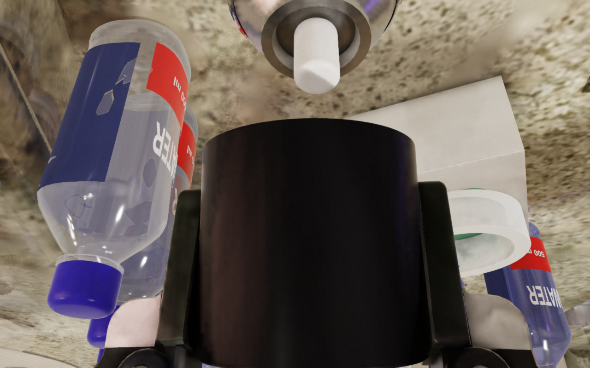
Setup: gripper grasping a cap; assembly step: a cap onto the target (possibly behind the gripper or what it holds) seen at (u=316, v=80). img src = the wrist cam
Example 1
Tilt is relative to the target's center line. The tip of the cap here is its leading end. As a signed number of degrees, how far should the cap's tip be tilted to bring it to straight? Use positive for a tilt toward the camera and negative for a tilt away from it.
-19°

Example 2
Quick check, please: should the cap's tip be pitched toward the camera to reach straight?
No

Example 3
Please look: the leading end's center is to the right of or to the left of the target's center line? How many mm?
left, 2.6 mm

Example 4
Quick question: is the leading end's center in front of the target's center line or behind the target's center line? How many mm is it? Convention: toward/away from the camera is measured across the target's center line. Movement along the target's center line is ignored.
behind, 6.2 mm

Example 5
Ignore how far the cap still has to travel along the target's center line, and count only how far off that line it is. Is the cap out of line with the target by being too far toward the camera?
No

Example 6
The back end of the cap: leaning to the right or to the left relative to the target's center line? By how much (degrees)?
0°

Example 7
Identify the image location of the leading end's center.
(308, 154)

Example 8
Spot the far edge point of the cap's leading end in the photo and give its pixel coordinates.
(309, 179)

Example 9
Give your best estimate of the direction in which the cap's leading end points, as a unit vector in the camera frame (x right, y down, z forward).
[-0.01, -0.97, 0.23]

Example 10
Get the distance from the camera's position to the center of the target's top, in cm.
12.5 cm

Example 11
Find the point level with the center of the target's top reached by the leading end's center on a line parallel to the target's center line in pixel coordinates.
(307, 97)
